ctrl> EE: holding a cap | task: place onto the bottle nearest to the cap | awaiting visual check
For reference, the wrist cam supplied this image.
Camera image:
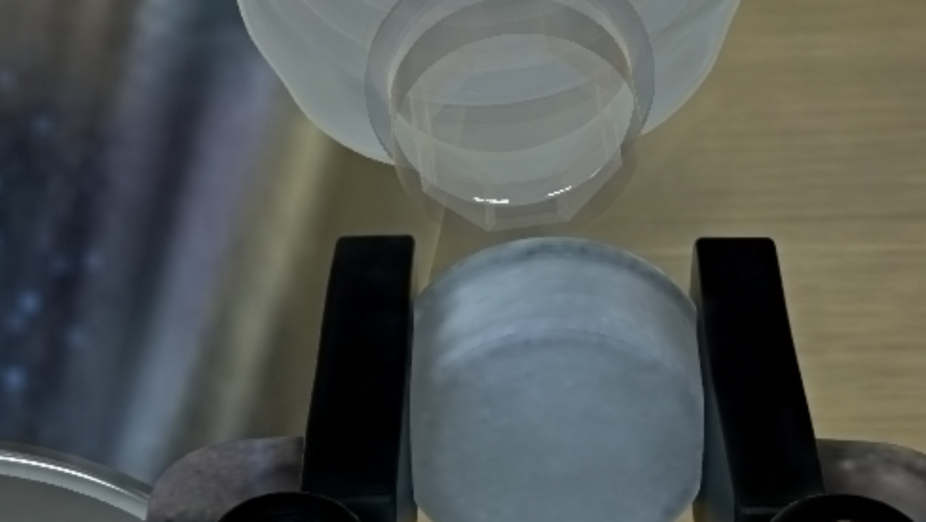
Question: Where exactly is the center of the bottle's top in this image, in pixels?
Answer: (517, 144)
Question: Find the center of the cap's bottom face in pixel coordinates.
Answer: (550, 372)
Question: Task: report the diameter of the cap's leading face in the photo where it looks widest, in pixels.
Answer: 324 px
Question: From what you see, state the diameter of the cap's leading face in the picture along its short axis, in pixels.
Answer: 262 px
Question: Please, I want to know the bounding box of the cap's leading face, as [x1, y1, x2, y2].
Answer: [389, 235, 712, 498]
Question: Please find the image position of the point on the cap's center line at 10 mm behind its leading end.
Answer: (553, 441)
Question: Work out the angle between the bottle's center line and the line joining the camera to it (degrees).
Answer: 33 degrees
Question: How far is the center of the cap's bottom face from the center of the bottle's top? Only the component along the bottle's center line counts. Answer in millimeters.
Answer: 30.9 mm
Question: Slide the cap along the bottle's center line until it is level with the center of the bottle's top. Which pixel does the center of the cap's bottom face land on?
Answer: (525, 180)
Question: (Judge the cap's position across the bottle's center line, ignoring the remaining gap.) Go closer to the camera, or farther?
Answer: Closer.
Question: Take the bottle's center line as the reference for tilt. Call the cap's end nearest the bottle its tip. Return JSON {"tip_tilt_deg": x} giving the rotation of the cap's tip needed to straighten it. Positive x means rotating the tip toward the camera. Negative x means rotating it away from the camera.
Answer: {"tip_tilt_deg": 4}
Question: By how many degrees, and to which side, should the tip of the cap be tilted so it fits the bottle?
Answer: 3° to the left
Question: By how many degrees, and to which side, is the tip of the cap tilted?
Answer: 3° to the right
